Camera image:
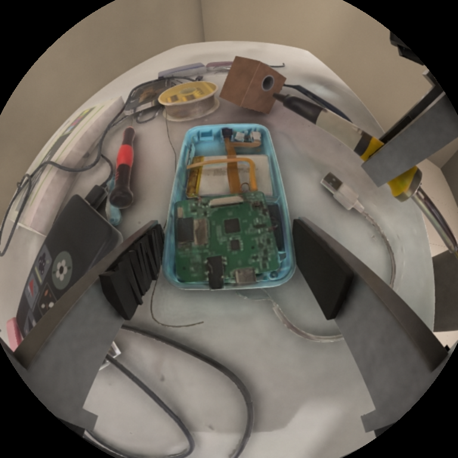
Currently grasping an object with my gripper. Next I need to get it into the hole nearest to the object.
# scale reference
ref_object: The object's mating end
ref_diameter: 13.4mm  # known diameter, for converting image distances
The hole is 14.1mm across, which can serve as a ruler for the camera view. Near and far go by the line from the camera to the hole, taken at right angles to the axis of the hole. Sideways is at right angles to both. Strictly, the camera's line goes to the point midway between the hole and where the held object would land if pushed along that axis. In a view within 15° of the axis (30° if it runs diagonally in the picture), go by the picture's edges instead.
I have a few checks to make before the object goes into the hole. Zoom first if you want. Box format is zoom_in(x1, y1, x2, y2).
zoom_in(210, 50, 310, 150)
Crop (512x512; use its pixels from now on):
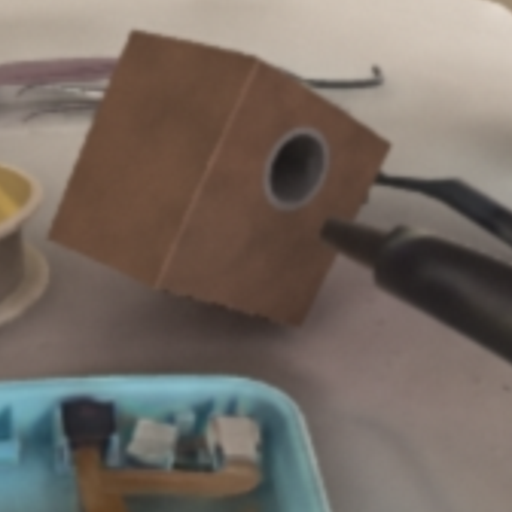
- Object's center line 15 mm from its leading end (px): (405, 261)
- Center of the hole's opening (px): (297, 169)
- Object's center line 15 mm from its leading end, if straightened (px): (399, 264)
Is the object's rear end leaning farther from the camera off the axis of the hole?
Yes
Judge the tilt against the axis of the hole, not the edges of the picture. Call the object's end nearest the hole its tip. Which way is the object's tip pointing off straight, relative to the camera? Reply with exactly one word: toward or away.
toward
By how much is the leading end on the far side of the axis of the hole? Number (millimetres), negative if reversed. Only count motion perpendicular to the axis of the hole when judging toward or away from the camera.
+1.2
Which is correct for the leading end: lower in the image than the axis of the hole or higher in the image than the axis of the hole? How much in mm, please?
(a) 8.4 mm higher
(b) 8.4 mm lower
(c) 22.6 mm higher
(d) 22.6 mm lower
b
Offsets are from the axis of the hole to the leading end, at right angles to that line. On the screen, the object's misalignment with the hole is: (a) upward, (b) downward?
(b) downward
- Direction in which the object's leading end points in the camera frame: [-0.71, -0.63, 0.31]
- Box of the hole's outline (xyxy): [269, 134, 324, 203]
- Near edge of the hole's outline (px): (273, 159)
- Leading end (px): (329, 230)
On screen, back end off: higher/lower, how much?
Higher, 3°
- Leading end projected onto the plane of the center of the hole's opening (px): (283, 210)
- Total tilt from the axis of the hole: 6°
